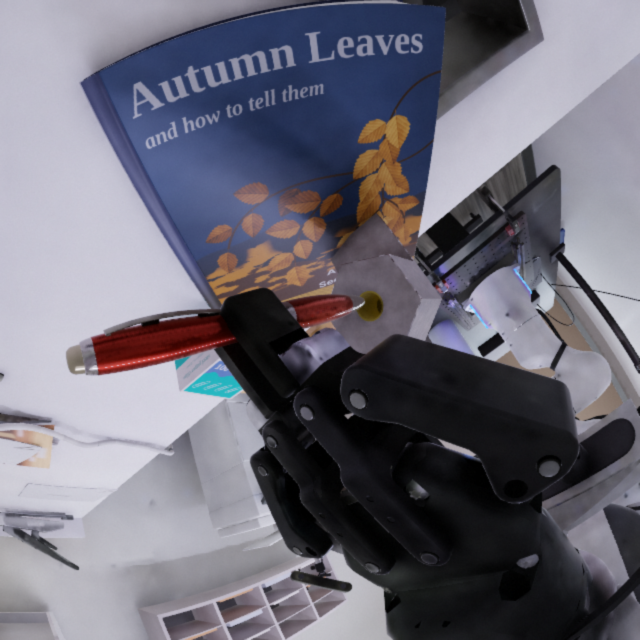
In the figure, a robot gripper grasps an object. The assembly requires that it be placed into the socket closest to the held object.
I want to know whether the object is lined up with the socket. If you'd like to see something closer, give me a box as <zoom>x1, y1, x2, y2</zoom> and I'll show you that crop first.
<zoom>280, 240, 410, 370</zoom>
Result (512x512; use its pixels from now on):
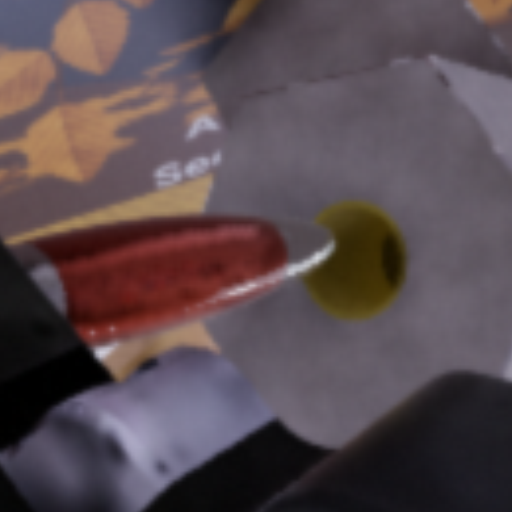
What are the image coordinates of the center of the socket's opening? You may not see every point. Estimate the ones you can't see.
(352, 260)
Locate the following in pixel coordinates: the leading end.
(325, 241)
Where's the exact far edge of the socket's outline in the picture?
(305, 262)
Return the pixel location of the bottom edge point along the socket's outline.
(354, 314)
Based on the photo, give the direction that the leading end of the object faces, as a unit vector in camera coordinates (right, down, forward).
[0.67, -0.15, 0.73]
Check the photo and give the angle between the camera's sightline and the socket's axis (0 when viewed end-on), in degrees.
27.1°
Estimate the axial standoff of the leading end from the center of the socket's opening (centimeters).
1.24 cm
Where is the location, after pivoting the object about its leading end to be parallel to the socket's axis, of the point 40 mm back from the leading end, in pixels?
(145, 246)
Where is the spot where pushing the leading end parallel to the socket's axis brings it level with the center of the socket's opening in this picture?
(366, 240)
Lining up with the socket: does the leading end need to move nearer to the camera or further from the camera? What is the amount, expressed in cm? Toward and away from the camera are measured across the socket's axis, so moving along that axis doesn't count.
Further, 0.23 cm
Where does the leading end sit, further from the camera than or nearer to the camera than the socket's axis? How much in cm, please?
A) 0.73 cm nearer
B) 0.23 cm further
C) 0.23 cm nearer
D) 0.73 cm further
C
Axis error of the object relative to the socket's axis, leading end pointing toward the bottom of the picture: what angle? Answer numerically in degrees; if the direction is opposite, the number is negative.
-5.2
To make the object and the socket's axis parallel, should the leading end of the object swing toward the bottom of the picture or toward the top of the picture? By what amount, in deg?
Down, 5.2°
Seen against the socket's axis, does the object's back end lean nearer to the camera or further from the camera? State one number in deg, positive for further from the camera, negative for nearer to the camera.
+6.4
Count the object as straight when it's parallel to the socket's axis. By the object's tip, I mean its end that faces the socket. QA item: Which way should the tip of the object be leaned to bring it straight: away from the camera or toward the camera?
The tip should be leaned 6.4° away from the camera.
